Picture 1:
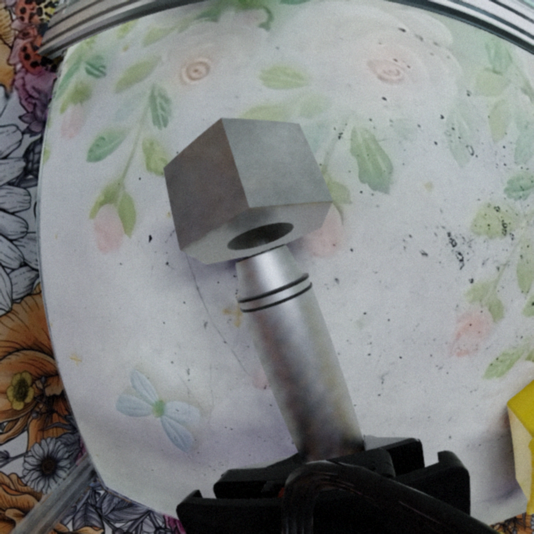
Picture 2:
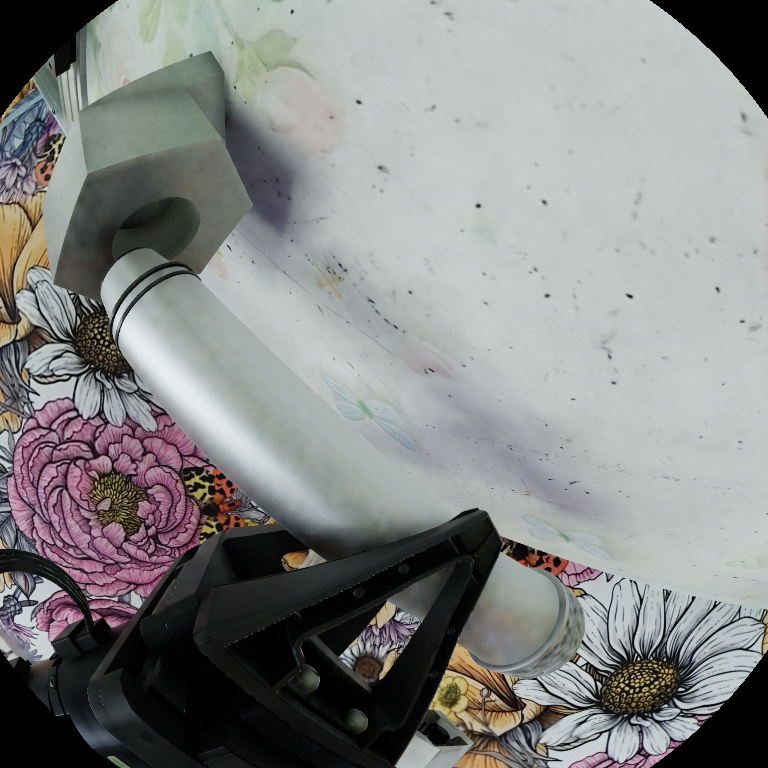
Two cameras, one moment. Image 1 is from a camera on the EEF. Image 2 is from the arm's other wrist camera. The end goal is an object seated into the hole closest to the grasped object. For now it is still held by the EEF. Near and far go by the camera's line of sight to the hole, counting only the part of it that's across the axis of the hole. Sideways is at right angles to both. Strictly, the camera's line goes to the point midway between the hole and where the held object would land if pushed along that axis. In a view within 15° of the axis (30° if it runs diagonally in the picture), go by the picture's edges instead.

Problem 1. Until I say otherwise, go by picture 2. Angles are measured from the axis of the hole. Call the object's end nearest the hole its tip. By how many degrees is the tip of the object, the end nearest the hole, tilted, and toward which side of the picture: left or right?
11.8° to the left

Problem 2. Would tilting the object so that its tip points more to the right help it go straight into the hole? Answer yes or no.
yes

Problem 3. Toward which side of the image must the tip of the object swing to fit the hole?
Right

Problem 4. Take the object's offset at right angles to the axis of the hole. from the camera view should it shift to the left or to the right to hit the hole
to the right
